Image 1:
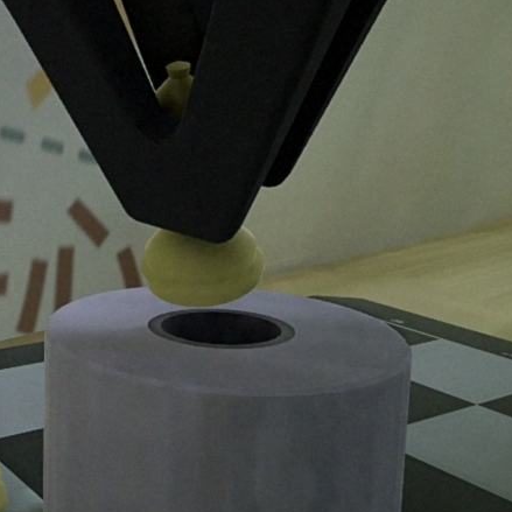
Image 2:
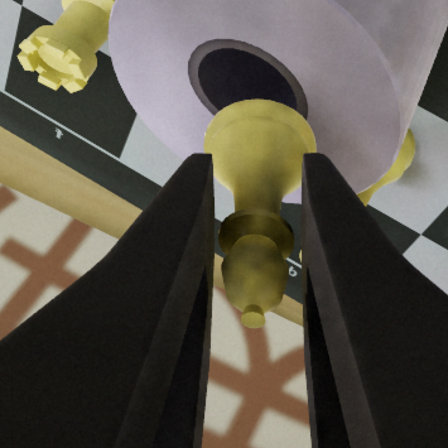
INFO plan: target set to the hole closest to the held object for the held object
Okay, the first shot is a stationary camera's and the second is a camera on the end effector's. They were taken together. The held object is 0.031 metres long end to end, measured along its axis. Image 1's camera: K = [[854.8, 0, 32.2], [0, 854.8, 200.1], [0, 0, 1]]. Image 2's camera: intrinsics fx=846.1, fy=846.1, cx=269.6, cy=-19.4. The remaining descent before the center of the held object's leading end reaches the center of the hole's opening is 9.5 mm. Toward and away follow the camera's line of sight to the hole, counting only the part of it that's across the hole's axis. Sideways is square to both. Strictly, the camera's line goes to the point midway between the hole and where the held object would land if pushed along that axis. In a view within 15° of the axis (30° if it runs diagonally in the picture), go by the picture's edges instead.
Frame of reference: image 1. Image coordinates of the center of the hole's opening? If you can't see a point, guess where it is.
(220, 327)

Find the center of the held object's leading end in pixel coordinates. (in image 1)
(202, 272)

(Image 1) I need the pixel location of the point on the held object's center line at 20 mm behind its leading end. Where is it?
(193, 145)

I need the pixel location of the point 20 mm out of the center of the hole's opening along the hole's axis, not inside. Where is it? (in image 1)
(225, 192)

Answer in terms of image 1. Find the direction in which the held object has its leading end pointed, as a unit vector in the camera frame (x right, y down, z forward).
[0.16, 0.85, 0.50]

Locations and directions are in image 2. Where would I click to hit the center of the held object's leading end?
(260, 141)

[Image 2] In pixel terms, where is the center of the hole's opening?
(246, 90)

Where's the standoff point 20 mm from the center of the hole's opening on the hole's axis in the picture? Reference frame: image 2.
(190, 181)

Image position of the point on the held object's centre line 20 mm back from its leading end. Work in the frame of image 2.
(259, 243)

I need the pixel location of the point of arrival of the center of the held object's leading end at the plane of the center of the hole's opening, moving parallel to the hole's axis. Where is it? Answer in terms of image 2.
(283, 99)

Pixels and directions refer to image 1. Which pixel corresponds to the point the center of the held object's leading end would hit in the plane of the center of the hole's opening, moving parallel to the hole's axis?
(200, 337)

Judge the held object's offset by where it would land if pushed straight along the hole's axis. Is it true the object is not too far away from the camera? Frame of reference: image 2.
Yes

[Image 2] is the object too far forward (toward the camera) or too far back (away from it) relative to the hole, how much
too far forward, 2.7 mm

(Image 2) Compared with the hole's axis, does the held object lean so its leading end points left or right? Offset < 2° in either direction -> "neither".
Left

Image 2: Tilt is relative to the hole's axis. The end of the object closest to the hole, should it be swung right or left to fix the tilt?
It should be swung right.

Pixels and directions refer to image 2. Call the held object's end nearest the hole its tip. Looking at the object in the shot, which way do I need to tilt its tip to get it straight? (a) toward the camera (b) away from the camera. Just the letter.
a
